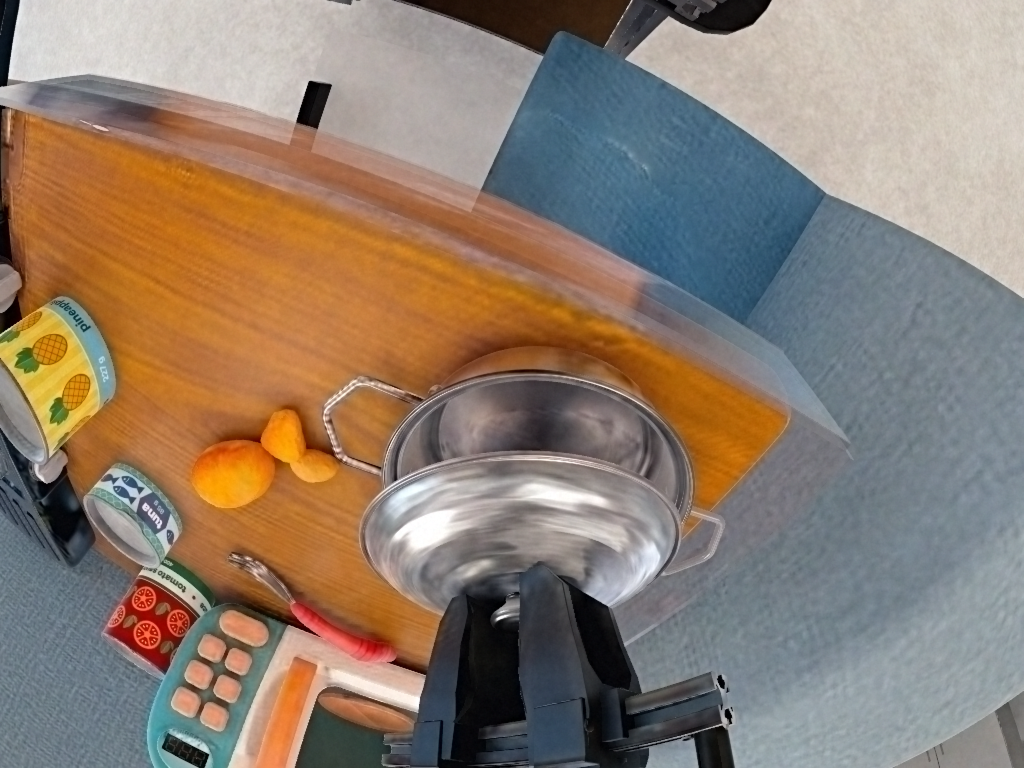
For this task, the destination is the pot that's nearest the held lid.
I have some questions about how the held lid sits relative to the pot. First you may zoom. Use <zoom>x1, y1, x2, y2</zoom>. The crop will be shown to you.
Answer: <zoom>220, 228, 760, 768</zoom>
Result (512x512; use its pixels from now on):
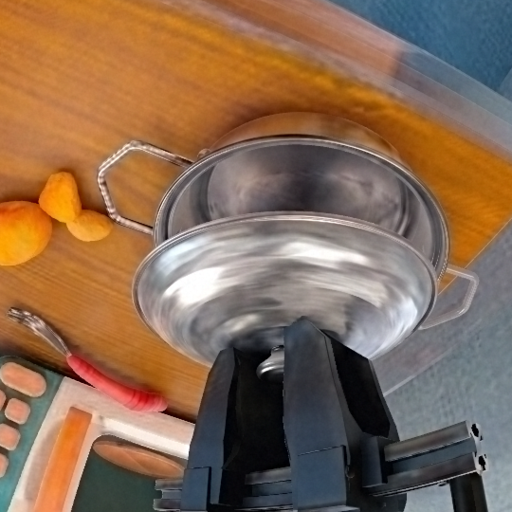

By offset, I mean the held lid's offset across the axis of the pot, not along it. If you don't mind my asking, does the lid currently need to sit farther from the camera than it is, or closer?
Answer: closer

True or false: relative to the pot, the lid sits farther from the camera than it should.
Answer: True

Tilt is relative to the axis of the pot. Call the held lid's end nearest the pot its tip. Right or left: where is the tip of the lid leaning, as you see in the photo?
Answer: left

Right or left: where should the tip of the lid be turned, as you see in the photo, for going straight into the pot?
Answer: right

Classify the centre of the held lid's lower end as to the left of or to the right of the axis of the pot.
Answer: left

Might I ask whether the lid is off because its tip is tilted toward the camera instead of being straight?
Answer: Yes

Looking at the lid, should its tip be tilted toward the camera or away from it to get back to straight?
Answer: away
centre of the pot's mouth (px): (299,267)
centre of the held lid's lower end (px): (286,308)
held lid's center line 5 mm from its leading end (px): (286,322)
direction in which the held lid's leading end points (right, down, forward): [0.00, -0.62, 0.78]
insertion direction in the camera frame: [0.10, -0.53, 0.84]
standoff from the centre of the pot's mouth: 15 mm
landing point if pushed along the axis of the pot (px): (290,274)
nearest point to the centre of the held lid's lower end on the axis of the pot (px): (296,301)
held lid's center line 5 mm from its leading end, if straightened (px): (285,321)
